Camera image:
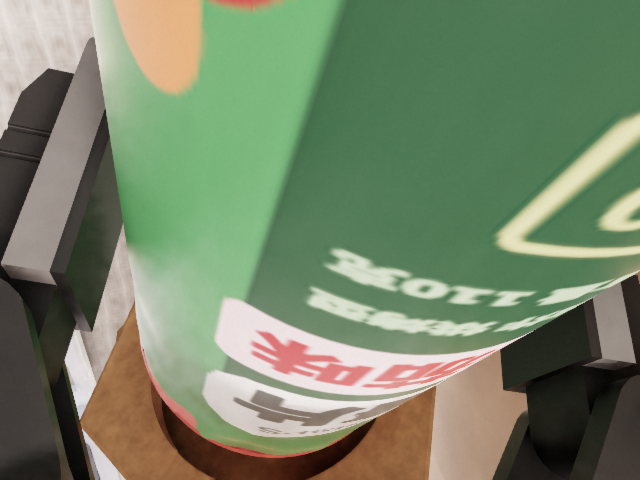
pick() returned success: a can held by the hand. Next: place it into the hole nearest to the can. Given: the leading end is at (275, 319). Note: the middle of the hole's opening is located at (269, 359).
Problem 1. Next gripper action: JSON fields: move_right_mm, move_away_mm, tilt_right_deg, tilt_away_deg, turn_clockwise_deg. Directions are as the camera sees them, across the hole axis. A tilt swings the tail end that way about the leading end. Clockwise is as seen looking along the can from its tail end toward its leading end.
{"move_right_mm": -4.3, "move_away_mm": 0.2, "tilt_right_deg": -13, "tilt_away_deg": 13, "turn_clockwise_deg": 0}

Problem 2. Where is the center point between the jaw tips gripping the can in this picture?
(343, 134)

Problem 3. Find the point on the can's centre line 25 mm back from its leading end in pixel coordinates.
(294, 281)

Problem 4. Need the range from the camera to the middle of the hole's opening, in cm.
16.2 cm

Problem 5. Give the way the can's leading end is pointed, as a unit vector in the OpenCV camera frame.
[-0.24, 0.46, 0.86]

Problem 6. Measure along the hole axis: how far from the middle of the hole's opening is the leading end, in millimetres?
22.2 mm

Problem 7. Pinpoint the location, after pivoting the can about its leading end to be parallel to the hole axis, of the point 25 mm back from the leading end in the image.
(262, 266)

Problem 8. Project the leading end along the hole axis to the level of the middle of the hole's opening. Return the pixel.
(284, 356)

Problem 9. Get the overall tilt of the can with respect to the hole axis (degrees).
19
